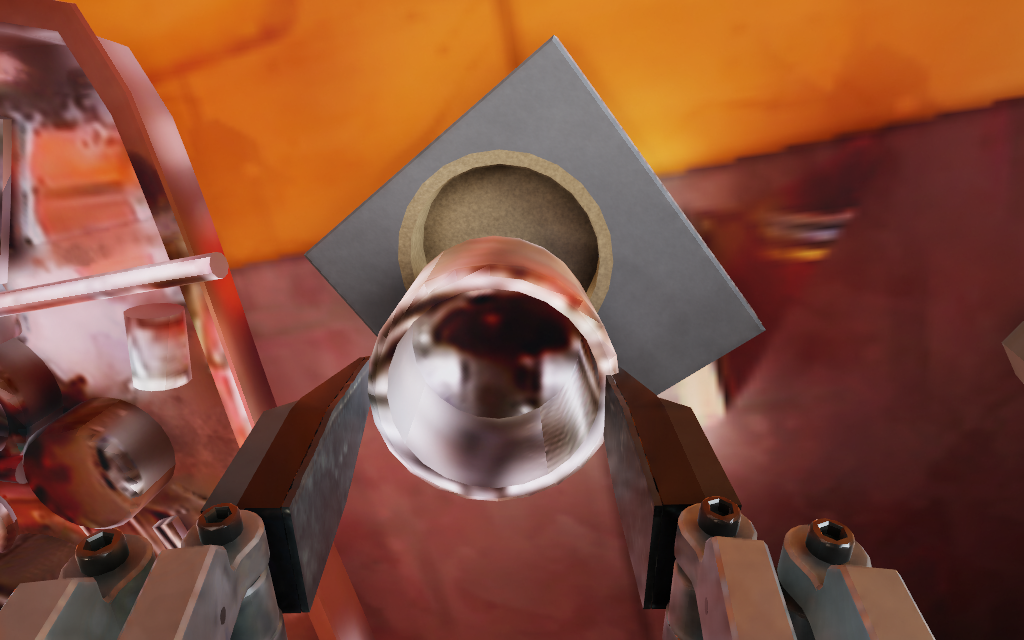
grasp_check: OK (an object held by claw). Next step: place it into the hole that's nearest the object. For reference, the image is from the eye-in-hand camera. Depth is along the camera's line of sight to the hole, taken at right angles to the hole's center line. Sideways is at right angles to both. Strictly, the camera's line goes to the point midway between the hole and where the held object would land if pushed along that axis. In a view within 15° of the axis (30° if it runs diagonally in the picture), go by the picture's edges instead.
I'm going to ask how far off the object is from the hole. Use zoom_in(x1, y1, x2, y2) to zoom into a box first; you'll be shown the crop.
zoom_in(270, 70, 740, 540)
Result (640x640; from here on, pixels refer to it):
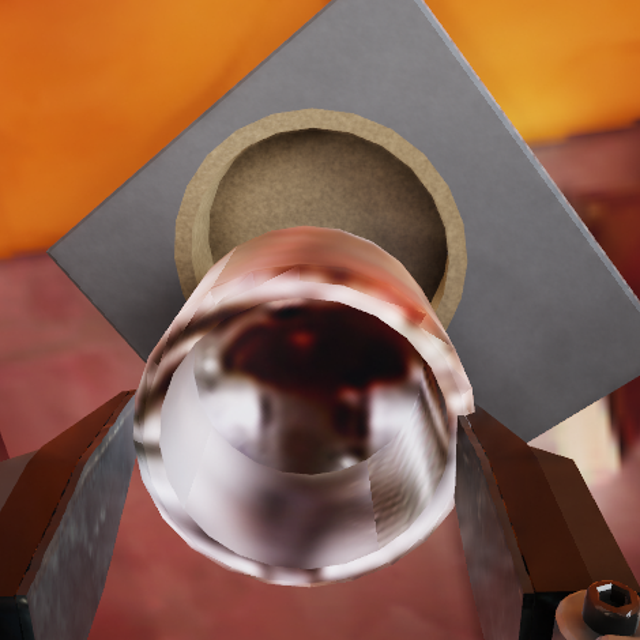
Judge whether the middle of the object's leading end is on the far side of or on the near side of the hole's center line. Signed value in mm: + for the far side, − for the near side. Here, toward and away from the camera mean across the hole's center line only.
15.4
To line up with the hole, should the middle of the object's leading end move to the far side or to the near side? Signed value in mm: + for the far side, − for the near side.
-15.4
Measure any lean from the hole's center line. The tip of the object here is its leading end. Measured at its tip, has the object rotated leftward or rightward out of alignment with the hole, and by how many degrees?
Leftward, 5.2°
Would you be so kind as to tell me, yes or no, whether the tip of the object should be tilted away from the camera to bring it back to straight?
No
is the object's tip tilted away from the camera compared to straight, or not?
yes
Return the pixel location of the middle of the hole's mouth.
(317, 260)
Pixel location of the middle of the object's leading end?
(308, 355)
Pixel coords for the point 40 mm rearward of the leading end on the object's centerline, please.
(307, 426)
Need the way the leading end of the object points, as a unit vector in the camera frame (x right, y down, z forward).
[-0.02, -0.26, 0.97]
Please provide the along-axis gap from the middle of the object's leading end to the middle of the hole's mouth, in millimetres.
12.3 mm
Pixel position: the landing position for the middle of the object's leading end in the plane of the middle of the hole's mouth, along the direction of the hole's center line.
(317, 333)
